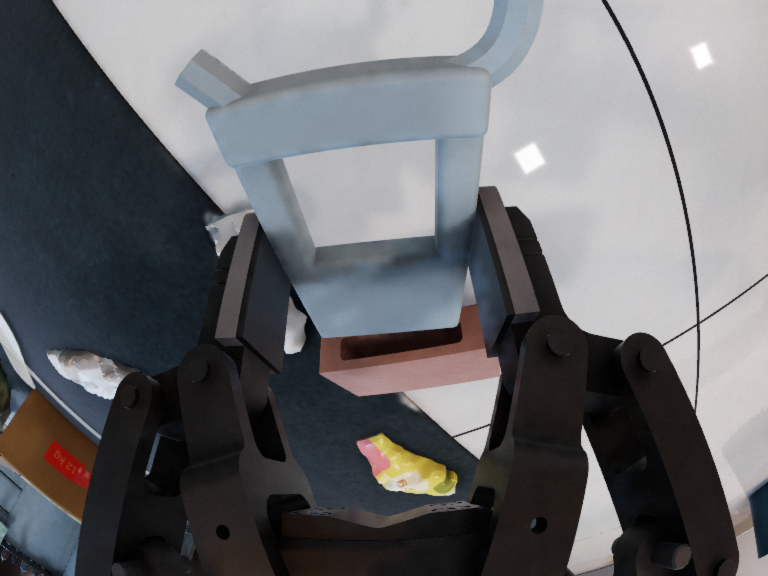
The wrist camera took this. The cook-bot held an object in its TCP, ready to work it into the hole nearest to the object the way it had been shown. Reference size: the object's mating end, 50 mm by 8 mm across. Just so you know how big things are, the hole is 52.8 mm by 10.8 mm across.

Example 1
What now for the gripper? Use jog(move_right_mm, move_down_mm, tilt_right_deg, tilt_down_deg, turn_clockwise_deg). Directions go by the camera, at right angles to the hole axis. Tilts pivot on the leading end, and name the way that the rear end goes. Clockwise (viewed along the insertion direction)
jog(-2.2, -1.8, -14, 3, 1)
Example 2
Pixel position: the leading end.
(388, 325)
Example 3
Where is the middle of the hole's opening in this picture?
(398, 340)
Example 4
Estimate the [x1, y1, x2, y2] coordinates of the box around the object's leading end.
[321, 309, 458, 339]
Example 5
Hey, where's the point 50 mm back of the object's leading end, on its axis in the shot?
(370, 227)
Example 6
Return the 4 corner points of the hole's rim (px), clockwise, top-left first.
(340, 338), (459, 317), (463, 341), (340, 361)
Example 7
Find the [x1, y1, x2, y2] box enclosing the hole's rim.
[340, 317, 463, 361]
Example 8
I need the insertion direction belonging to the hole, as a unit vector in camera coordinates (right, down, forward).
[0.33, 0.49, 0.81]
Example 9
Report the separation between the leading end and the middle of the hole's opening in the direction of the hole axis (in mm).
19 mm
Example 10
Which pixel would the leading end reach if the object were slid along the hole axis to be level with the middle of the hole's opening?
(403, 343)
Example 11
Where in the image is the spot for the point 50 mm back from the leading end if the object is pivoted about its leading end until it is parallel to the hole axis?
(323, 242)
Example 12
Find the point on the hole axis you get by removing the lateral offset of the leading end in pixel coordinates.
(383, 321)
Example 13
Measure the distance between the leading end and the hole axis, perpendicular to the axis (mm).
3 mm
